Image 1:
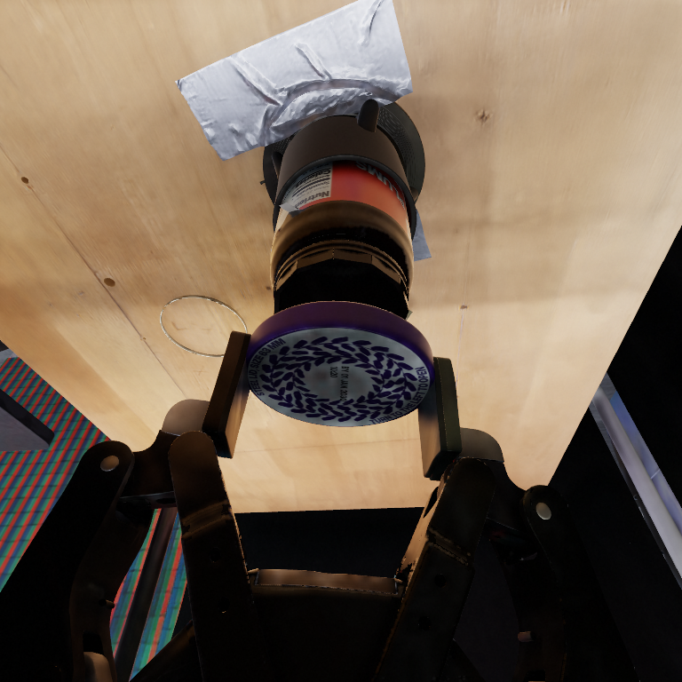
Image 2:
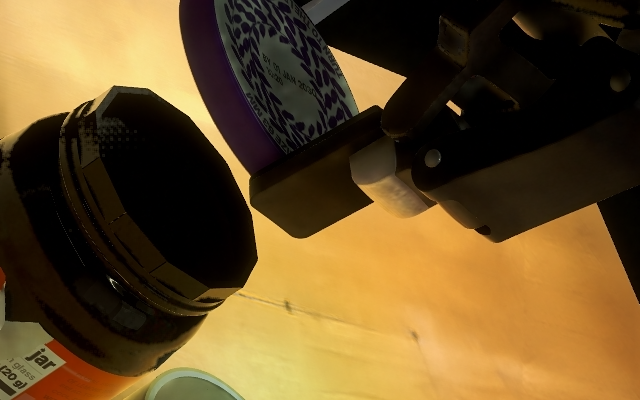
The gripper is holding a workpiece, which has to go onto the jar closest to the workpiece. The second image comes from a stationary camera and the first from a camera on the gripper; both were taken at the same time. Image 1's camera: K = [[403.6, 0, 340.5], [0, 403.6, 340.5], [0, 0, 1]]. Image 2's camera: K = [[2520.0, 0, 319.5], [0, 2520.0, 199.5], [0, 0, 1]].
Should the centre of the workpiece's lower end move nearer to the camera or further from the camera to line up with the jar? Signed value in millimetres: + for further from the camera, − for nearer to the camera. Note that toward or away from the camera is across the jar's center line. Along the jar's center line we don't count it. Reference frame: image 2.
7.4
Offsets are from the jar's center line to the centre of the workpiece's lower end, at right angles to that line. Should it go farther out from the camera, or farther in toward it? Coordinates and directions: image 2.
Farther out from the camera, 7.4 mm.
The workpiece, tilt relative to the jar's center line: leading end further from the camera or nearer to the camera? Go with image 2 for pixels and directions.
Nearer
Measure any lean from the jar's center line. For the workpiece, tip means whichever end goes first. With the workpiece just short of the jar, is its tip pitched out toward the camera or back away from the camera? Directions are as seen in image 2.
Out toward the camera
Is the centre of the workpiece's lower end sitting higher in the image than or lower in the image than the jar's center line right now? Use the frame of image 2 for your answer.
Higher
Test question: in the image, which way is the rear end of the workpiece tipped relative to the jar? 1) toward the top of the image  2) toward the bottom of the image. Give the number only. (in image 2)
2
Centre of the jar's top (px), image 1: (340, 314)
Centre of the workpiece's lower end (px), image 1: (339, 362)
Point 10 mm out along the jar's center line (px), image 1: (340, 330)
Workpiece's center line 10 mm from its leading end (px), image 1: (338, 385)
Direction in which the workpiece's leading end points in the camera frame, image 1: [0.06, -0.79, 0.60]
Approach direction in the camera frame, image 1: [0.02, -0.73, 0.68]
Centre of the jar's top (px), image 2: (178, 185)
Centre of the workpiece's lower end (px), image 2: (259, 96)
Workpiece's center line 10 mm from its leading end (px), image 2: (293, 77)
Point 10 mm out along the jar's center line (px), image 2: (207, 165)
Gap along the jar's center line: 35.8 mm
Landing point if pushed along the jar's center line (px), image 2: (151, 171)
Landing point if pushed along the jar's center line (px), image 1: (341, 296)
